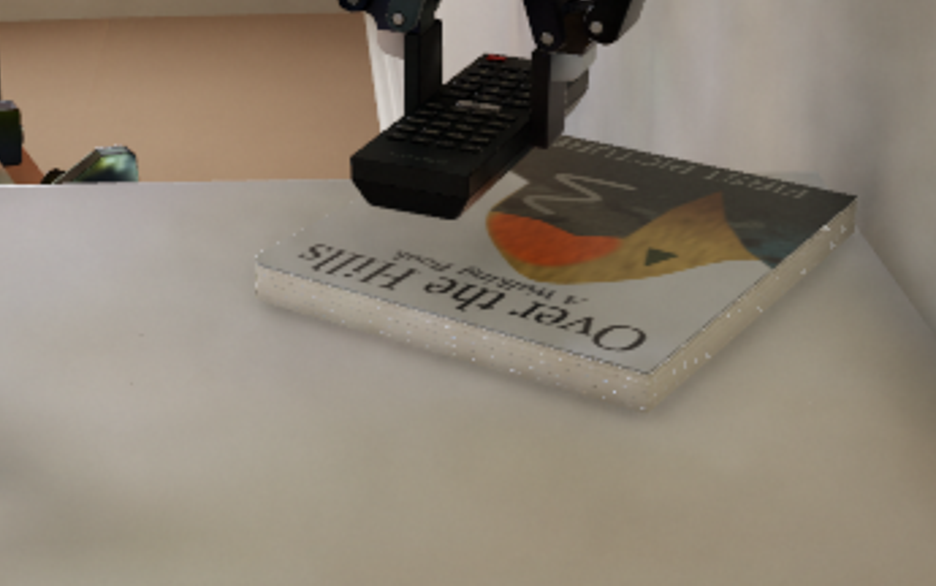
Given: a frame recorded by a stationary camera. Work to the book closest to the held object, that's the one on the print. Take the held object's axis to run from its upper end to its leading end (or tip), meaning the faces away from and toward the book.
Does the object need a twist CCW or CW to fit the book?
It needs a 9° twist CW.
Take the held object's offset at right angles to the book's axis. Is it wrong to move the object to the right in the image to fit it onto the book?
No
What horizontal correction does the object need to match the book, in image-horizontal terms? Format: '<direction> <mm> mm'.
right 32.3 mm
